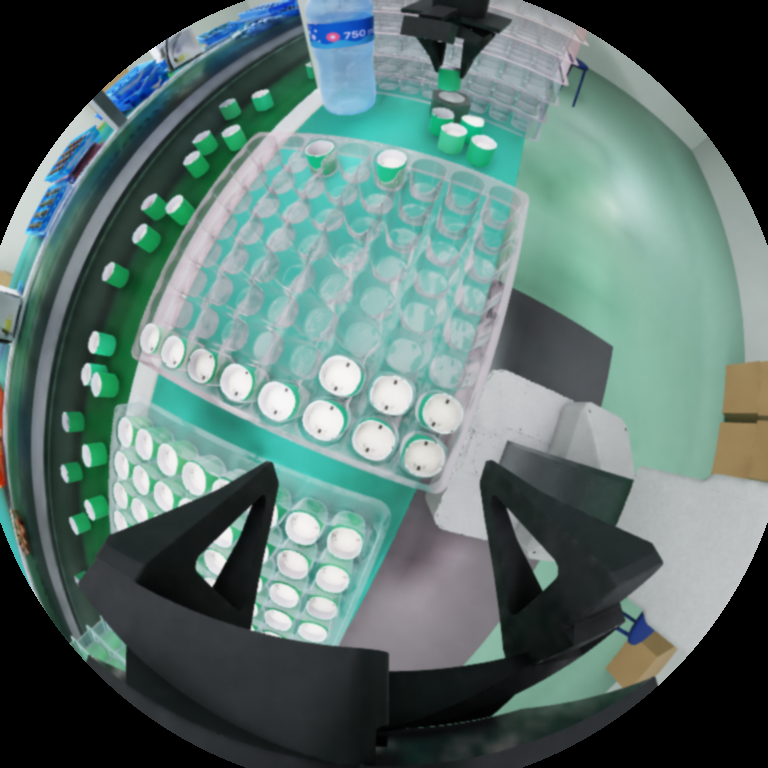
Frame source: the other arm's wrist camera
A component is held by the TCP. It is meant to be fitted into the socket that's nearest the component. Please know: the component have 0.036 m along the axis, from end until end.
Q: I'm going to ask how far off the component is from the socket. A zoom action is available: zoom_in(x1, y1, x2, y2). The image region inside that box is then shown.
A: zoom_in(400, 30, 500, 130)
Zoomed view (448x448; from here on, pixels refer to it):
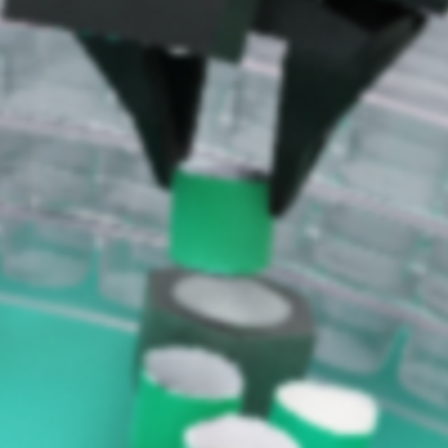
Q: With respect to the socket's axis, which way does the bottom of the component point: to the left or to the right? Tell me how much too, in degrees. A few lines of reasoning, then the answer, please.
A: Bottom at (218, 272)
20 mm back along its center line: (223, 216)
If it were straight, that would be at (229, 220)
The difference has a component of 6.8 px to the left
At about 3.6 px/mm, that's 6.8 / 3.6 = 1.9 mm
Its top leans asin(1.9 / 20) = 5° that way, so its bottom points to the right
Answer: Right, 5 deg
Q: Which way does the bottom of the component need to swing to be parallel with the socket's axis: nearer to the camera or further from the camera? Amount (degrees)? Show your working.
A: If it were straight, the component would be seen about 64° from end-on
It's seen about 77° from end-on
Its top leans 77 - 64 = 13° further from the camera, so its bottom points nearer to the camera
Answer: Further, 13 deg
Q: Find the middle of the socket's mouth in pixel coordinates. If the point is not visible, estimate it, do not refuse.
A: (232, 299)
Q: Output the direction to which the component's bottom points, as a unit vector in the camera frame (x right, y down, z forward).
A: [0.04, 0.29, 0.96]
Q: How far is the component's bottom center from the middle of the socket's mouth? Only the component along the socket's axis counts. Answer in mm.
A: 7.7 mm
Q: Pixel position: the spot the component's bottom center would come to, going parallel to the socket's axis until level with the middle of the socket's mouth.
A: (214, 291)
